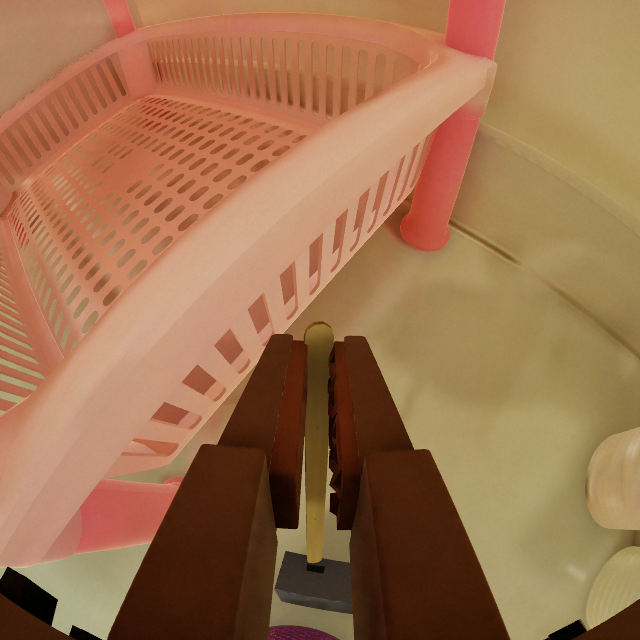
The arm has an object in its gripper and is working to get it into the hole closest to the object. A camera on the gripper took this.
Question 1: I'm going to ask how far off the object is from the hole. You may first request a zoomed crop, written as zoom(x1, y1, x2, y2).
zoom(250, 520, 350, 620)
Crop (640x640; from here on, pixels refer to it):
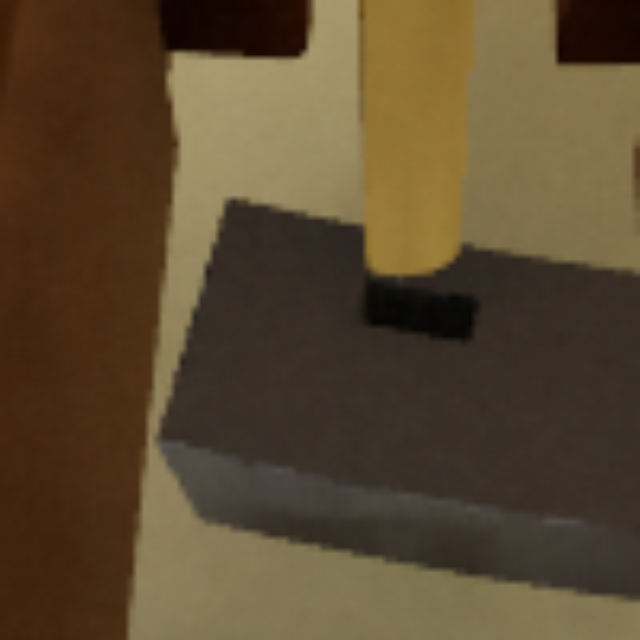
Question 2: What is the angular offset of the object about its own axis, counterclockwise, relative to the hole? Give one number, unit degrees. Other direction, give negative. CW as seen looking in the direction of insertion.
21.2
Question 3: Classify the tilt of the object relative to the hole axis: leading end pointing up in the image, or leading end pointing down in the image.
Down
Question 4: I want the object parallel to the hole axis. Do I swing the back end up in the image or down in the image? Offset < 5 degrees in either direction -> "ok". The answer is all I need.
Down
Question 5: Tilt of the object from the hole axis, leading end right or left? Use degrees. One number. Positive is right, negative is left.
0.3
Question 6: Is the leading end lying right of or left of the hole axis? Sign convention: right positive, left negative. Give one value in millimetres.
-1
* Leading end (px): (411, 266)
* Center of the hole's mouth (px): (417, 310)
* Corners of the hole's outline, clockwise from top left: (365, 277), (479, 298), (469, 343), (354, 321)
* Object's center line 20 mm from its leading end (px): (413, 138)
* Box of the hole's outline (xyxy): [354, 277, 479, 343]
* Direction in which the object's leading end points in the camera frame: [-0.02, 0.91, 0.42]
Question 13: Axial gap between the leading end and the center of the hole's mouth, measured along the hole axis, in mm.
Can't tell exactly from nearly end-on: roughly 7 to 23 mm. A look from the side would settle it.
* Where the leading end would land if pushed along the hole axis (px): (409, 308)
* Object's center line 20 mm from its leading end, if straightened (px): (415, 180)
